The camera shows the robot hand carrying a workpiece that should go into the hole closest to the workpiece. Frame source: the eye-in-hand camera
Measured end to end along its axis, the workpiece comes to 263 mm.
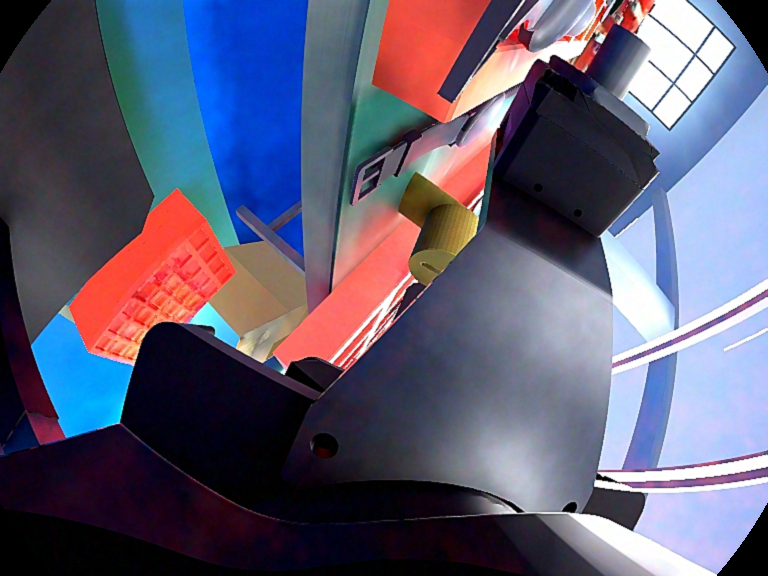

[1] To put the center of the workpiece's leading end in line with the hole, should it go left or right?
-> right
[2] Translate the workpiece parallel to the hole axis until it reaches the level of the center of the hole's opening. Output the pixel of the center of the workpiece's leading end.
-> (430, 276)
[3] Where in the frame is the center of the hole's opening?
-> (440, 272)
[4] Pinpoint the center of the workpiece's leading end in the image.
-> (426, 287)
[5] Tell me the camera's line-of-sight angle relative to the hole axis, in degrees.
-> 53
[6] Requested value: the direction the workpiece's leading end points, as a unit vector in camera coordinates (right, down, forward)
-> [0.33, -0.79, 0.52]
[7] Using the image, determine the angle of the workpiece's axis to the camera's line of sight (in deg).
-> 56
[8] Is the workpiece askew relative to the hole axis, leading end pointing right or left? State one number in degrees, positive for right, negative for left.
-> -1
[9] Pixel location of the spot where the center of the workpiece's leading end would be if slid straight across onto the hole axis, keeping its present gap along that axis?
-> (436, 284)
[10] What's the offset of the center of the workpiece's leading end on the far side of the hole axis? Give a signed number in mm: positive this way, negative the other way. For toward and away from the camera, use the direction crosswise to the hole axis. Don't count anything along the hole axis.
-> 5.7
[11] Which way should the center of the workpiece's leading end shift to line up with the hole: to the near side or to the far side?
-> near side
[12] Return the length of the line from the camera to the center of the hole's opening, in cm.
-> 16.4 cm
